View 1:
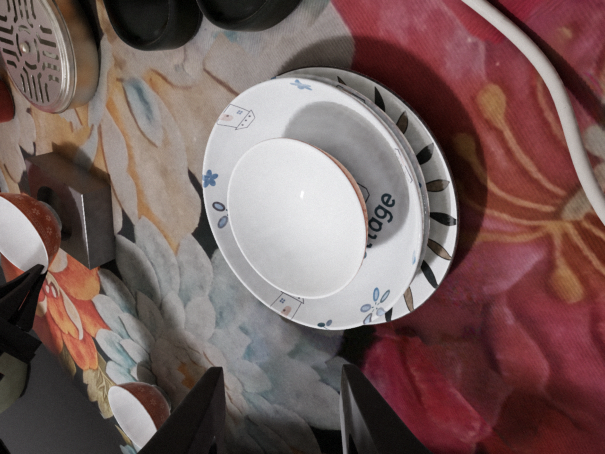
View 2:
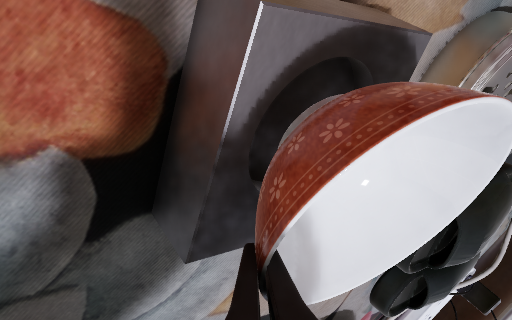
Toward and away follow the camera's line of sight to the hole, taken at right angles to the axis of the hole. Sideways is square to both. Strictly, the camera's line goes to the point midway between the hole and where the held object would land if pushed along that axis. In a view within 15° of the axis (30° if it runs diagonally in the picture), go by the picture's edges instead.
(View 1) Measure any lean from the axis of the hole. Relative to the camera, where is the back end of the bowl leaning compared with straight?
Toward the camera
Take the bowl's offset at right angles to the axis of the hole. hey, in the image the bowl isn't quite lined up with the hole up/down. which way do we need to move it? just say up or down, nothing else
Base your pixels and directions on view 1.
up
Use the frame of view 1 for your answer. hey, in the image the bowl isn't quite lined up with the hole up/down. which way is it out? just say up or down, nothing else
down
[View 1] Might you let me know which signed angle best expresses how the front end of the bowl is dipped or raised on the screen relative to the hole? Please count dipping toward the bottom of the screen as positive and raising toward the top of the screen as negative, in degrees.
-8.9°
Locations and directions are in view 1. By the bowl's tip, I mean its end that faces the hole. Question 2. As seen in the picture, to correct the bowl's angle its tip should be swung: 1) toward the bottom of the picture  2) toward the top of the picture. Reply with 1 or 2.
1
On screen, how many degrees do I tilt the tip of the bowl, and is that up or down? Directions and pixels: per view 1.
8.9°, down
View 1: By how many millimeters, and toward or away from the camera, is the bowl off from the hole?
4.0 mm away from the camera.
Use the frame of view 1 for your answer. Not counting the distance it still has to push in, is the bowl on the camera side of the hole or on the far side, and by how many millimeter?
On the far side, 4.0 mm.
